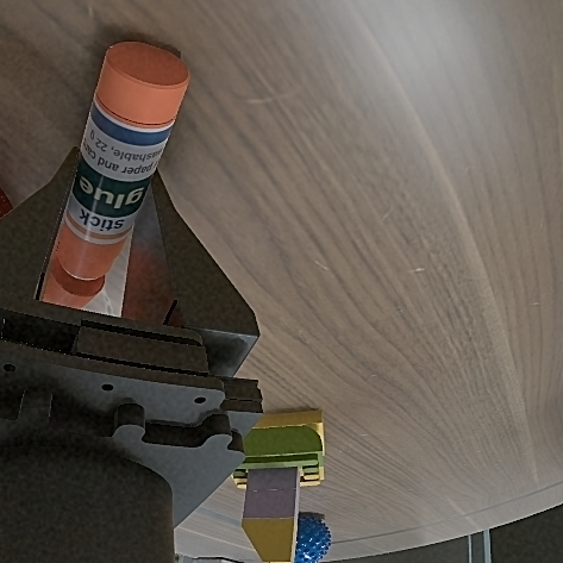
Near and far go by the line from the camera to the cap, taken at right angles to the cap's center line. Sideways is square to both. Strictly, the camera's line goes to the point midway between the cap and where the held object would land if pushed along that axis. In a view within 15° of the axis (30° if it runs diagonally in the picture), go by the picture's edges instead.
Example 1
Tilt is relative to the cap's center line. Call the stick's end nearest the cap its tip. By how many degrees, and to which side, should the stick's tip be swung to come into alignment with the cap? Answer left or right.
15 degrees, left

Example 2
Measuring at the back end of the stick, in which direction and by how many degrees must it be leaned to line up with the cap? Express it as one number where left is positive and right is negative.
-15°

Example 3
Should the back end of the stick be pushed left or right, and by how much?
Right, 15°

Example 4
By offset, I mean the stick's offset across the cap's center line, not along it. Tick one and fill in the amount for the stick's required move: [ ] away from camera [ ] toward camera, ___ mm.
Toward camera, 2 mm
